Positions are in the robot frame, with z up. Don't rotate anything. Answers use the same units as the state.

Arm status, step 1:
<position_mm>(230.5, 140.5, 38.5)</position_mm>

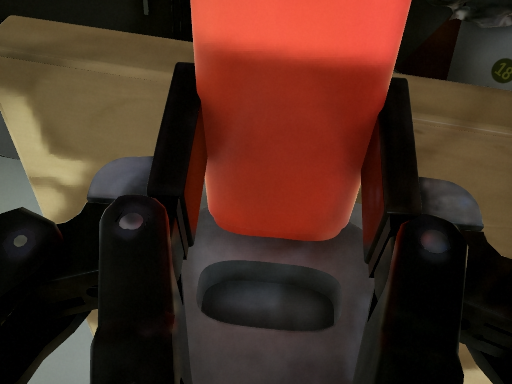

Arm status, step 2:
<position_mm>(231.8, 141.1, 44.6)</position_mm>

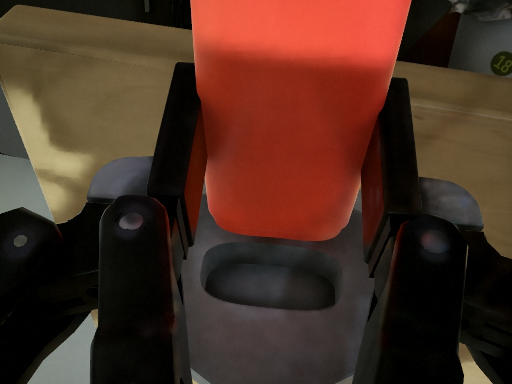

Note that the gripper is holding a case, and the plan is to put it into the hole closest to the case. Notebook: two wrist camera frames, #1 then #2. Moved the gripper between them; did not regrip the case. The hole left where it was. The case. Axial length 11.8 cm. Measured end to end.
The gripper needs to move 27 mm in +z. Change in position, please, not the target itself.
(0.0, 0.0, 27.0)
